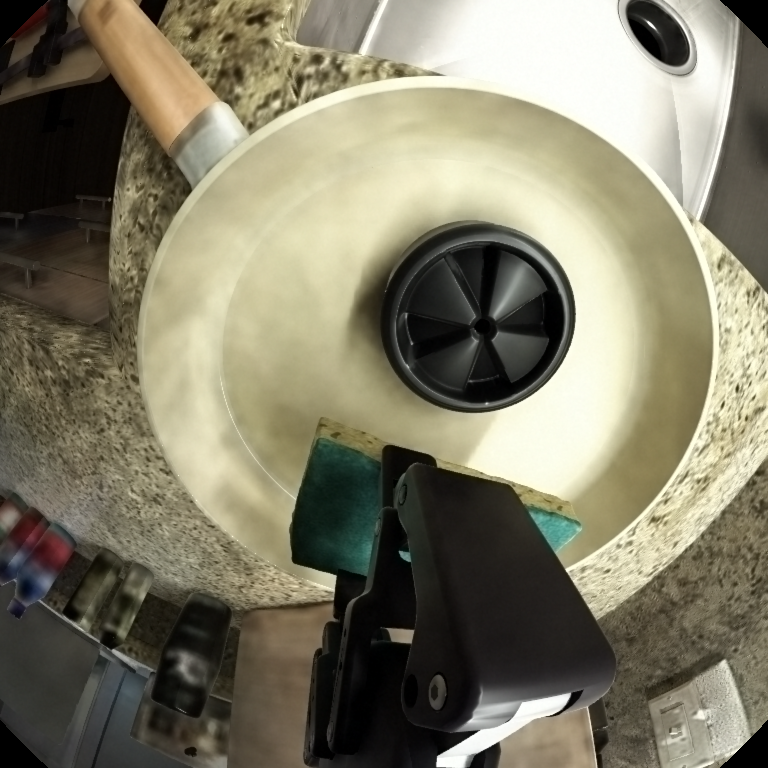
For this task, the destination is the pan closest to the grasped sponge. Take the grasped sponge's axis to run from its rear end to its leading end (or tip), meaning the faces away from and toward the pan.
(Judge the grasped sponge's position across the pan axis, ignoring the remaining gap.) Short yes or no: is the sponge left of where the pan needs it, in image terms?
Yes
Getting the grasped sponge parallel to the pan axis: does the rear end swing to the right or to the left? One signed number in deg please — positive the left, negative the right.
-3.0
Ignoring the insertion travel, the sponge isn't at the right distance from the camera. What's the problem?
It's too far from the camera.
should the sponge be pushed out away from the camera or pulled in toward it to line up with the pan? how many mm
pulled in toward the camera, 26.9 mm
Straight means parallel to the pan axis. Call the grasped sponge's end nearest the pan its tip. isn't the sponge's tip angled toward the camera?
no
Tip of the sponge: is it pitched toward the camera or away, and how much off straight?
Away, 7.1°
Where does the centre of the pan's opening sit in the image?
(440, 460)
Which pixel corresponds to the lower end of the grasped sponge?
(424, 519)
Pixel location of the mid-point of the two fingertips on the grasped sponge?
(381, 505)
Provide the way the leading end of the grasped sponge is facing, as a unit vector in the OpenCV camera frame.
[0.13, -0.38, 0.92]
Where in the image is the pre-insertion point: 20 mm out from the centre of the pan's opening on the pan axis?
(443, 494)
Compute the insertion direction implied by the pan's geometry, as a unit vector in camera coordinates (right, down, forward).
[0.07, -0.49, 0.87]
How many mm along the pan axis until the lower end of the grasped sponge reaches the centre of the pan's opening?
10.1 mm
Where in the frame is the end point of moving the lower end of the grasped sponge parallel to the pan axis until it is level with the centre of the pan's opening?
(424, 503)
